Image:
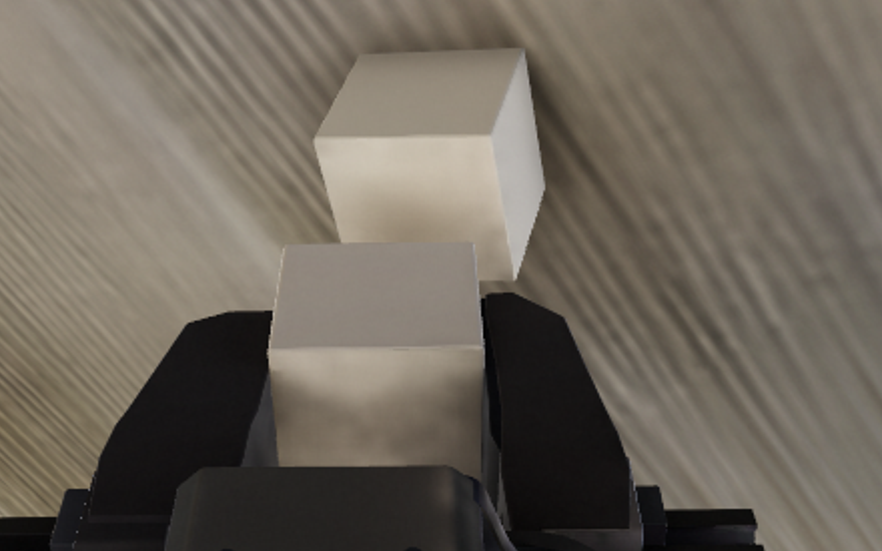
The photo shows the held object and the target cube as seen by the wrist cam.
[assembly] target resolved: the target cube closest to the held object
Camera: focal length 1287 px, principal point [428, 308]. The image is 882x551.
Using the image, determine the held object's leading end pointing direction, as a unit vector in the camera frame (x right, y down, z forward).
[-0.02, -0.56, 0.83]

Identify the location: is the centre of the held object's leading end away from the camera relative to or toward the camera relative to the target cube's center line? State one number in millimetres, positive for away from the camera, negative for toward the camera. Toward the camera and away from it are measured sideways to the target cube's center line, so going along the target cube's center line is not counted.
6

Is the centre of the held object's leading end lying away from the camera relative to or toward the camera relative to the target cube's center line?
Away

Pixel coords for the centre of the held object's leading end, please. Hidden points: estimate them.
[382, 322]

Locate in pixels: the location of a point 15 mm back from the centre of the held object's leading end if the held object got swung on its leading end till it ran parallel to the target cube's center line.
[354, 388]

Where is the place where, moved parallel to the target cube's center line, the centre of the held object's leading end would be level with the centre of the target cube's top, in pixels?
[416, 240]

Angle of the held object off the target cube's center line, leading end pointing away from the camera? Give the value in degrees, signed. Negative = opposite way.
13

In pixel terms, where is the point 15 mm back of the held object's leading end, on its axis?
[380, 379]

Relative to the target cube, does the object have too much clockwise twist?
Yes.

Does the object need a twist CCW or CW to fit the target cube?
It needs a 9° twist CCW.

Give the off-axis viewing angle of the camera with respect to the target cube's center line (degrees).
41°

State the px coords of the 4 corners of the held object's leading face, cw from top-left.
[283, 242], [475, 239], [472, 395], [295, 398]

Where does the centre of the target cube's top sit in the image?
[415, 213]

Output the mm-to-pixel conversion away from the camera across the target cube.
4.5

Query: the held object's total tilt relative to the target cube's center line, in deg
18°
